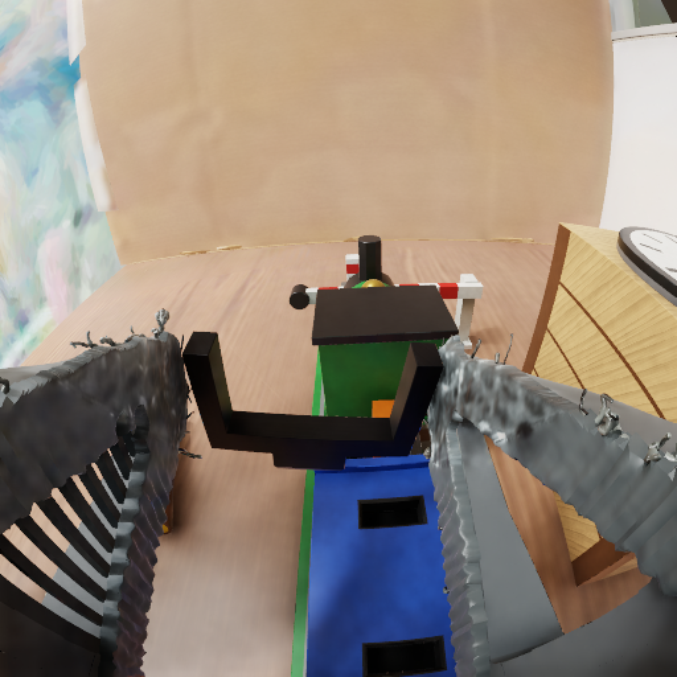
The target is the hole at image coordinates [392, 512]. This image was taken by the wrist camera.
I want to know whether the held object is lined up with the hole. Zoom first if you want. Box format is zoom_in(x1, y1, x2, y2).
zoom_in(140, 300, 480, 640)
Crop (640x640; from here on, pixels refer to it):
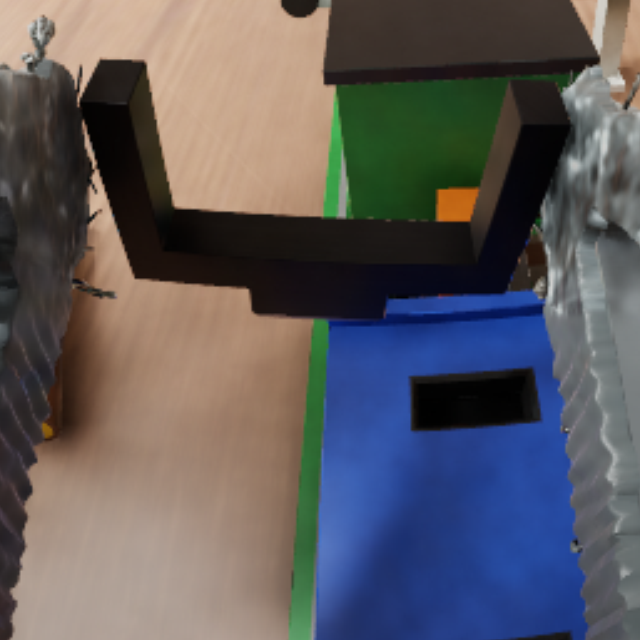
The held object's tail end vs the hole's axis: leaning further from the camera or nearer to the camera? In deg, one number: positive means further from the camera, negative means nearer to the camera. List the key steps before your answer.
Lower end at (318, 302)
30 mm back along its center line: (322, 173)
If it were straight, that would be at (289, 165)
The difference has a component of 7.5 px nearer to the camera
At about 5.69 px/mm, that's 7.5 / 5.69 = 1.3 mm
Its tail end leans asin(1.3 / 30) = 2° that way, so its lower end points further from the camera
Final answer: -2
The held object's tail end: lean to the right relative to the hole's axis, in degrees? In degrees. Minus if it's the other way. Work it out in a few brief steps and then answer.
Lower end at (318, 302)
30 mm back along its center line: (322, 173)
If it were straight, that would be at (289, 165)
The difference has a component of 34.0 px to the right
At about 8.1 px/mm, that's 34.0 / 8.1 = 4.2 mm
Its tail end leans asin(4.2 / 30) = 8° that way, so its lower end points to the left
Final answer: +8
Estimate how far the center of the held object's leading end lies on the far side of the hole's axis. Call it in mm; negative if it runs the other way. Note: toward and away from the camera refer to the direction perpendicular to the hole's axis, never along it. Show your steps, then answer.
Lower end at (318, 302), hole at (474, 399)
Gap along the axis ≈ 29.1 mm
Pushed straight in, it lands at (338, 385)
Its miss has a component of 22.3 px further from the camera
Scale that way ≈ 4.6 px/mm
Offset = 22.3 / 4.6 = 4.8 mm
Final answer: +4.8
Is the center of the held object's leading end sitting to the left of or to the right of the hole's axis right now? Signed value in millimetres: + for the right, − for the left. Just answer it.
-25.4
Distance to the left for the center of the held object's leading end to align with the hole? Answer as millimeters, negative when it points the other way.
-25.4
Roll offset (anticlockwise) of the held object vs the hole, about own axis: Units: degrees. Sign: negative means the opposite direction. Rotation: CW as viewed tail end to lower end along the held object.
+1
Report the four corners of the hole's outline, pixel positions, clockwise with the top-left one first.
(415, 380), (528, 372), (535, 417), (417, 426)
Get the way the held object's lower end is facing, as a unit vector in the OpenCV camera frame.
[-0.08, 0.79, 0.61]
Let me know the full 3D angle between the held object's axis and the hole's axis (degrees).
8
